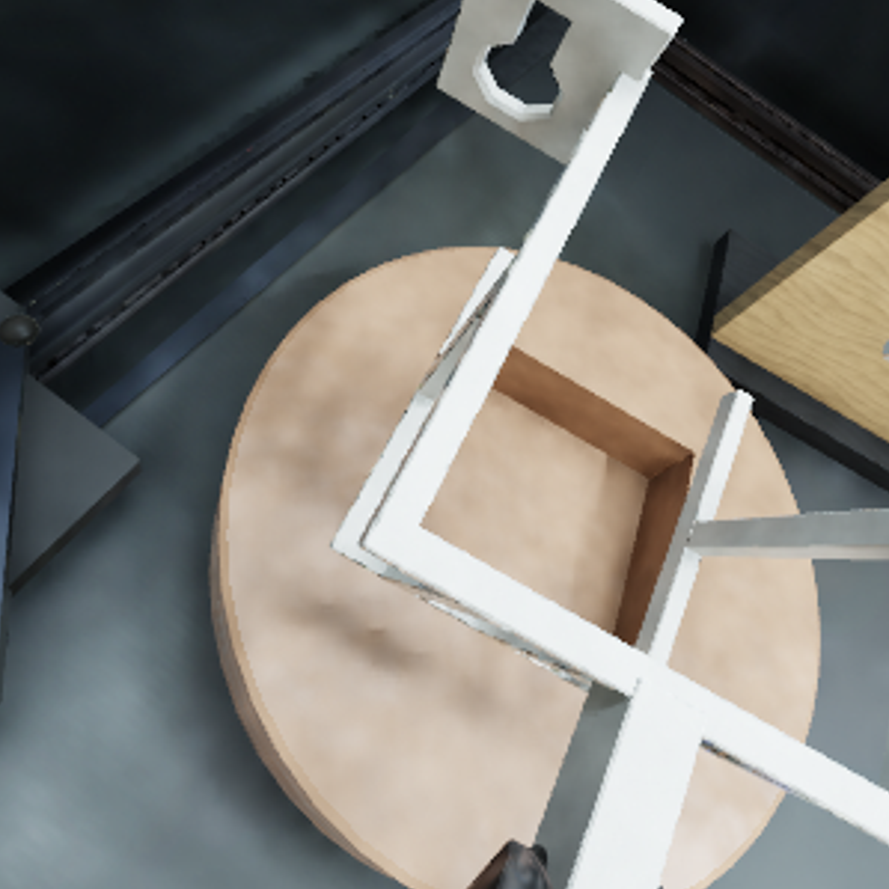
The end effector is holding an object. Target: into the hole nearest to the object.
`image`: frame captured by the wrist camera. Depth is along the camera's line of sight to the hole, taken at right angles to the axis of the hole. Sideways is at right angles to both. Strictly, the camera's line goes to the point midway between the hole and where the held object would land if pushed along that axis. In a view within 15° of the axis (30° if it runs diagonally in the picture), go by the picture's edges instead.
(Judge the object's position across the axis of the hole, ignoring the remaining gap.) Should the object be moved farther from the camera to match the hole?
Yes

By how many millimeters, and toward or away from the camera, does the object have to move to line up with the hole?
17.6 mm away from the camera.

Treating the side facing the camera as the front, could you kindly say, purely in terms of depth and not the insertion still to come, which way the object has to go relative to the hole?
Toward the back

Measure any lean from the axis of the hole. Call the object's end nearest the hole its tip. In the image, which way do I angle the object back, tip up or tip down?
Tip down

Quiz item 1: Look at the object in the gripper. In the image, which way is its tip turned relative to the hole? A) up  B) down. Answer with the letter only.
A

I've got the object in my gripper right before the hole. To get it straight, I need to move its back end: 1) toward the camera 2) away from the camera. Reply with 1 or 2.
2
